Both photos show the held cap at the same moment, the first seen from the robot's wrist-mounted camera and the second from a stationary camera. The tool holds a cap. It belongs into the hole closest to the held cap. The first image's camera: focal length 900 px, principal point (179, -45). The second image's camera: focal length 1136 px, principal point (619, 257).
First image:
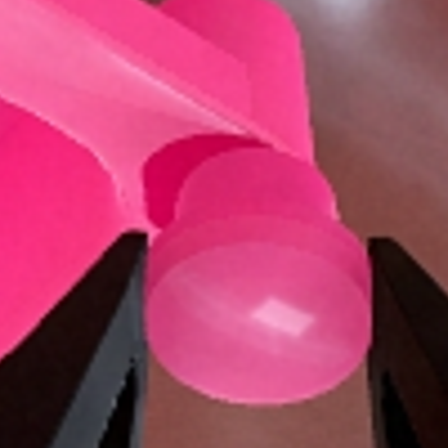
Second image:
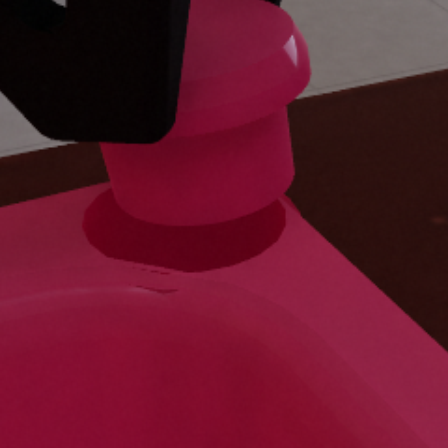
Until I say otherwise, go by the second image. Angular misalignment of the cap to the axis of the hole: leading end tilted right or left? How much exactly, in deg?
7° right

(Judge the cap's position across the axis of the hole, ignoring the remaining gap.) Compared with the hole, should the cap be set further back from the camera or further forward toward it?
Further forward

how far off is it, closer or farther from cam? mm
farther, 4.4 mm

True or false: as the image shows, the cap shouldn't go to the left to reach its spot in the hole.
False

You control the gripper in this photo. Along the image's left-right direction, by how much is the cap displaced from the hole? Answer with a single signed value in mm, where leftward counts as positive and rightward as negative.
-2.5 mm
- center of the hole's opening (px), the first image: (219, 193)
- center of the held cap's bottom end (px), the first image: (255, 210)
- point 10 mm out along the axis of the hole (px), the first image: (219, 251)
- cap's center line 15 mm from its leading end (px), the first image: (256, 295)
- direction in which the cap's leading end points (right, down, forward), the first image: [0.07, -0.44, 0.89]
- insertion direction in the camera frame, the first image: [0.04, -0.55, 0.83]
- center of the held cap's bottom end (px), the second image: (206, 179)
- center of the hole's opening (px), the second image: (187, 218)
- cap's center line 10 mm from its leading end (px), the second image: (191, 109)
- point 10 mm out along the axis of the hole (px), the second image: (183, 149)
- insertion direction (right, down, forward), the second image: [-0.16, 0.82, 0.55]
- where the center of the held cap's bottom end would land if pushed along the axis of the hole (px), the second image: (206, 199)
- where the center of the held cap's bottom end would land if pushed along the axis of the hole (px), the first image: (254, 194)

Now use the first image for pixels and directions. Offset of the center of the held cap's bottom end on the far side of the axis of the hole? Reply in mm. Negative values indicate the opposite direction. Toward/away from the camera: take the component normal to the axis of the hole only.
0.3
